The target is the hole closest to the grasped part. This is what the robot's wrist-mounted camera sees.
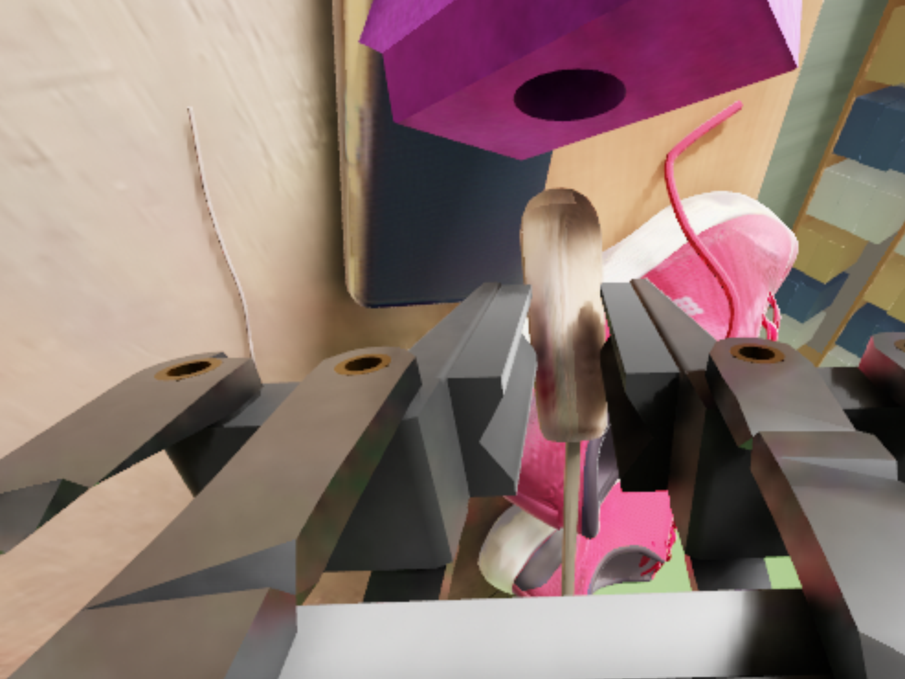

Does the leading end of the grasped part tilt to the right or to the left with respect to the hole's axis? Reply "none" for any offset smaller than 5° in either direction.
none

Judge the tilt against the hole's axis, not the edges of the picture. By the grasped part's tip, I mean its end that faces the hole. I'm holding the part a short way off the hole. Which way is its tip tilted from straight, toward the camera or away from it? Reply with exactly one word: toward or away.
away

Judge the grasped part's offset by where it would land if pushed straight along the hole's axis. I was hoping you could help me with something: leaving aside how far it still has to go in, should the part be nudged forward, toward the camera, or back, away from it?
forward

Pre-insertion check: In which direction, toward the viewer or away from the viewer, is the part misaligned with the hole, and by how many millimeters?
Away from the viewer, 5.3 mm

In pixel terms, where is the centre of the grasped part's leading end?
(558, 192)

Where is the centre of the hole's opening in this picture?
(569, 98)

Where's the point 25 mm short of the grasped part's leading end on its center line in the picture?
(564, 287)

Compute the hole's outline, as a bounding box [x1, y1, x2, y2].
[513, 69, 626, 121]

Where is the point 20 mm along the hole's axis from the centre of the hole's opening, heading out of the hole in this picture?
(575, 187)

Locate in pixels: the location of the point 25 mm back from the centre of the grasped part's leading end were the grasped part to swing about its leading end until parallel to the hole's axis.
(565, 287)

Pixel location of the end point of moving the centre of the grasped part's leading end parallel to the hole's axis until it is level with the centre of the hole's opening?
(551, 109)

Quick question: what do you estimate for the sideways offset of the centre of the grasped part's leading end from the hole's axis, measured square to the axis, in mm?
7.1 mm
